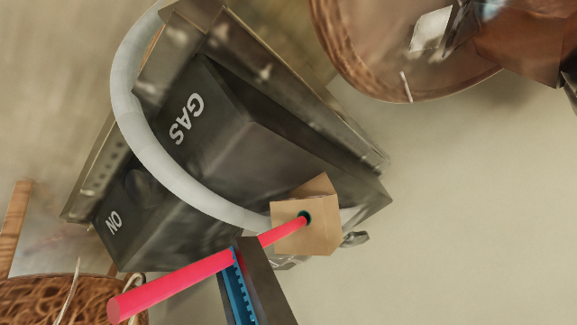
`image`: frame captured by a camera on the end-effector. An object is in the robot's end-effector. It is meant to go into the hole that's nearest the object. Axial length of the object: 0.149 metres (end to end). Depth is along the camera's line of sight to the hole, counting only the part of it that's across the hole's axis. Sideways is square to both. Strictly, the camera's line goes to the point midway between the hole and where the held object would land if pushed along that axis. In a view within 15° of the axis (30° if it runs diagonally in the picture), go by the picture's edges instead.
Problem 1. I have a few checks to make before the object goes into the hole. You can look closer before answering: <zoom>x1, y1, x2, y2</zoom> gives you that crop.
<zoom>240, 170, 340, 270</zoom>
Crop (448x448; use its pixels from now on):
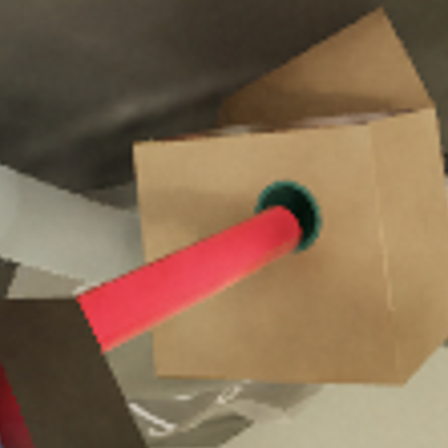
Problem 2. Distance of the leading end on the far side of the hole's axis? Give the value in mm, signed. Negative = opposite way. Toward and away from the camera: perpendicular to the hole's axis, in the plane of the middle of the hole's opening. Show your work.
Leading end at [278, 231], hole at [287, 216]
Gap along the axis ≈ 2.8 mm
Pushed straight in, it lands at [283, 228]
Its miss has a component of 8.9 px to the far side
Scale that way ≈ 4.29 px/mm
Offset = 8.9 / 4.29 = 2.1 mm
So: 2.1
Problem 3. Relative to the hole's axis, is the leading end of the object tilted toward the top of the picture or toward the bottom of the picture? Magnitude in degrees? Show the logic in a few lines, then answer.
Leading end at [278, 231]
50 mm back along its center line: [156, 289]
If it were straight, that would be at [153, 284]
The difference has a component of 5.2 px toward the bottom of the picture
At about 6.43 px/mm, that's 5.2 / 6.43 = 0.8 mm
Its back end leans asin(0.8 / 50) = 1° that way, so its leading end points toward the top of the picture
So: 1° up
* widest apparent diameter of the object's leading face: 49 px
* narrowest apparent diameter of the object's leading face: 42 px
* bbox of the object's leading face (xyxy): [256, 206, 300, 255]
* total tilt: 1°
